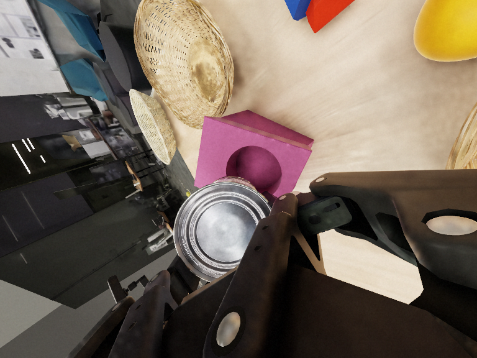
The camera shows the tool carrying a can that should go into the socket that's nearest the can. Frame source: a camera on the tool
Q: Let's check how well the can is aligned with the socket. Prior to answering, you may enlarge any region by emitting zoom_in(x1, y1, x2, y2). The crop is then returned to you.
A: zoom_in(130, 90, 320, 280)
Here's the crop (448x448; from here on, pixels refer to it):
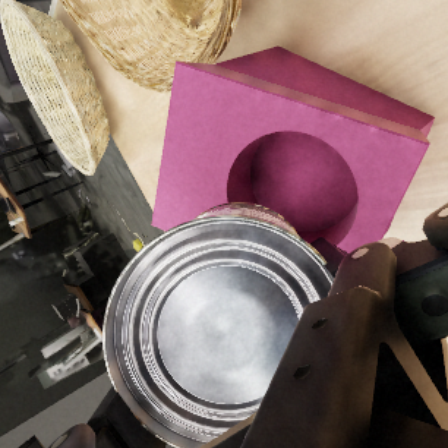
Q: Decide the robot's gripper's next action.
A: Swing the can's back end 19 degrees left and 17 degrees down in the image, pivoting on its leading end. Shift the can 16.1 mm right and 28.7 mm up in the image. Then push it straight in.
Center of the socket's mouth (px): x=288, y=199
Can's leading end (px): x=239, y=269
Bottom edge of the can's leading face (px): x=240, y=335
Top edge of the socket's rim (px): x=290, y=130
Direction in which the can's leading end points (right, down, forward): [-0.01, -0.07, 1.00]
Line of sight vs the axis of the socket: 23 degrees
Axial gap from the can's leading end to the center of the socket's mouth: 29.2 mm
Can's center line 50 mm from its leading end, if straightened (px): x=188, y=339
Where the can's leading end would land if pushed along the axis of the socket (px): x=258, y=244
